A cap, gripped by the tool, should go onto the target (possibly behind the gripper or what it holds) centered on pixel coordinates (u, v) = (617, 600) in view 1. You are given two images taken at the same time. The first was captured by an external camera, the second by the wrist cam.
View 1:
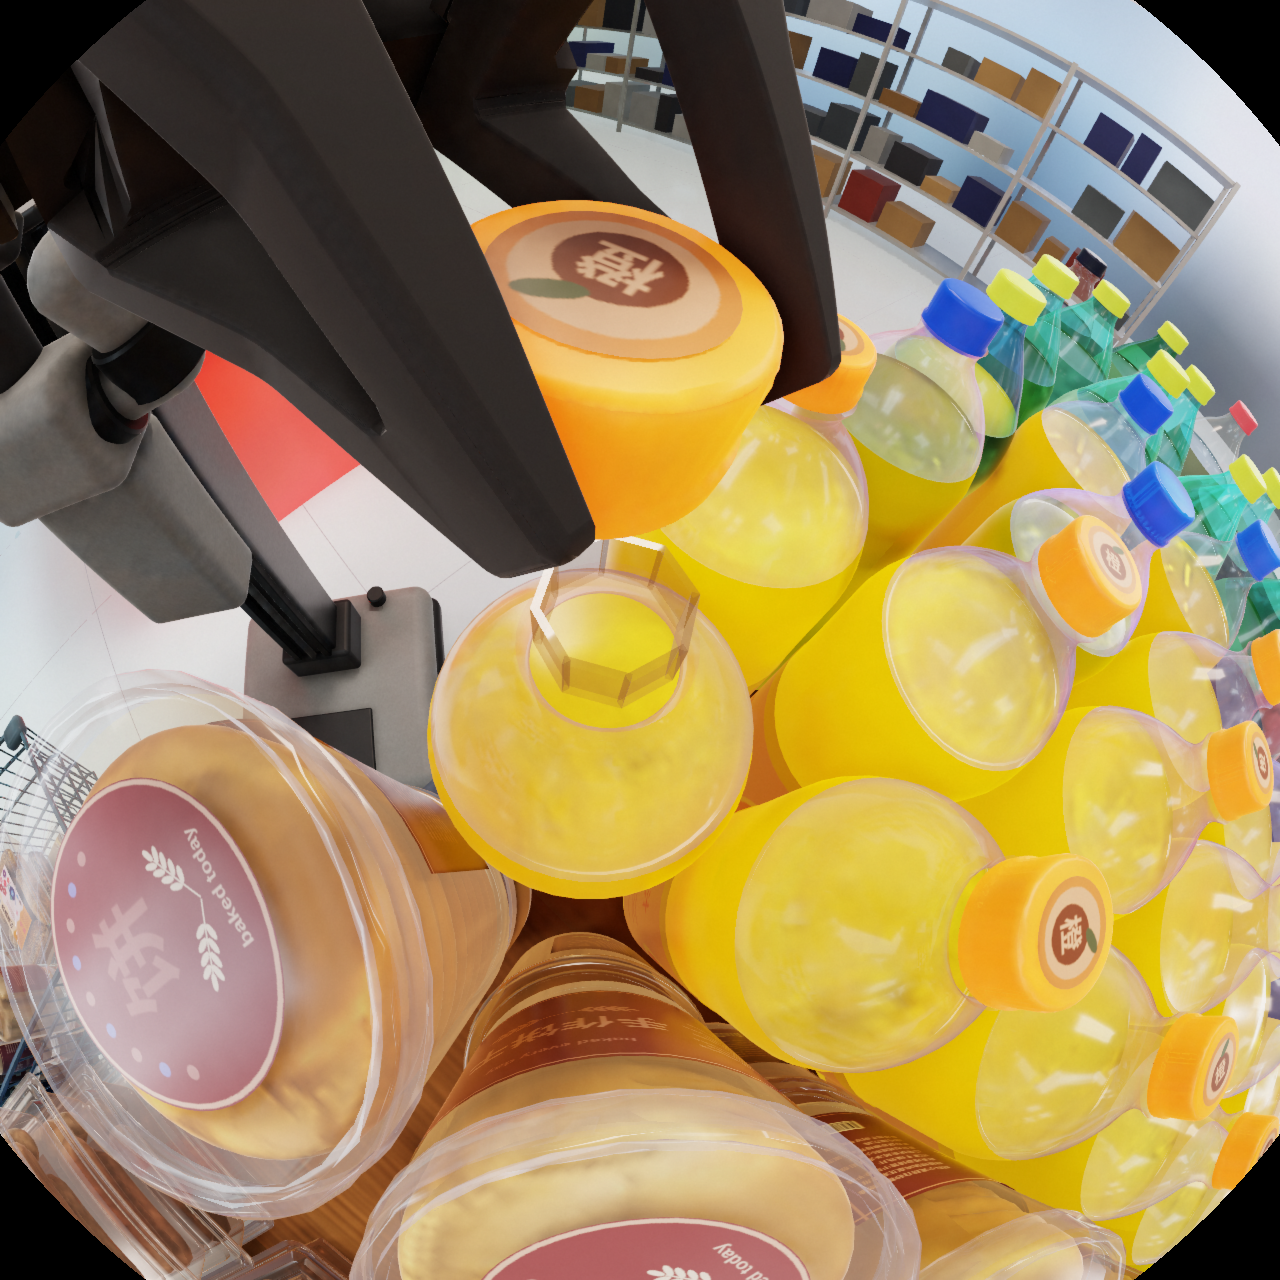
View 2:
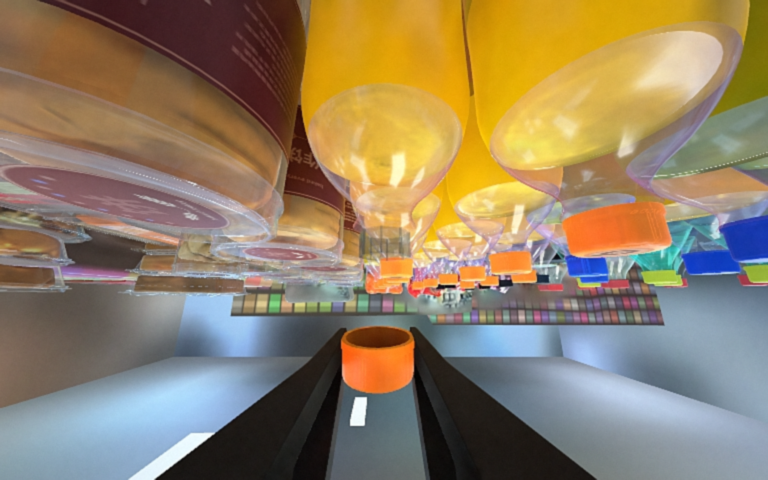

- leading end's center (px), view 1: [582, 403]
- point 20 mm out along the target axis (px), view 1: [633, 523]
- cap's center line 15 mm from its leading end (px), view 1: [612, 285]
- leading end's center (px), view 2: [377, 336]
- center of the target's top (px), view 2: [384, 257]
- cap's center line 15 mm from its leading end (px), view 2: [377, 372]
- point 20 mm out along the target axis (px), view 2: [384, 298]
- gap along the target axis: 35.8 mm
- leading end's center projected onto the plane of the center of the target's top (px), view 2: [378, 254]
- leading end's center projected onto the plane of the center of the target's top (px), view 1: [571, 580]
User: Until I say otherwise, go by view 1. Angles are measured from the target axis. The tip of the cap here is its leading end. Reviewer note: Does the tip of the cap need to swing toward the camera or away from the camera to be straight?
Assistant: The tip needs to swing 5° toward the camera.
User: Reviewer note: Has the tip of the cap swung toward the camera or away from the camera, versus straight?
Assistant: The tip has swung 5° away from the camera.
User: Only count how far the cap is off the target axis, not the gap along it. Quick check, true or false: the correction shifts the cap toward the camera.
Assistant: True
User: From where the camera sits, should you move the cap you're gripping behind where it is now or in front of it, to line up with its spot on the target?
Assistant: In front
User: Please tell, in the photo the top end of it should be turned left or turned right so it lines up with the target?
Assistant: left
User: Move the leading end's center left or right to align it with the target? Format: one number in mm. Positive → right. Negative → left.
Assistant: 7.2
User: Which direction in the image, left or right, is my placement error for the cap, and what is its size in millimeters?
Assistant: Left, 7.2 mm
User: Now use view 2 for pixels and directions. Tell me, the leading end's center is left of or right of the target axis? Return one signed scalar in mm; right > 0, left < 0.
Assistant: -2.6
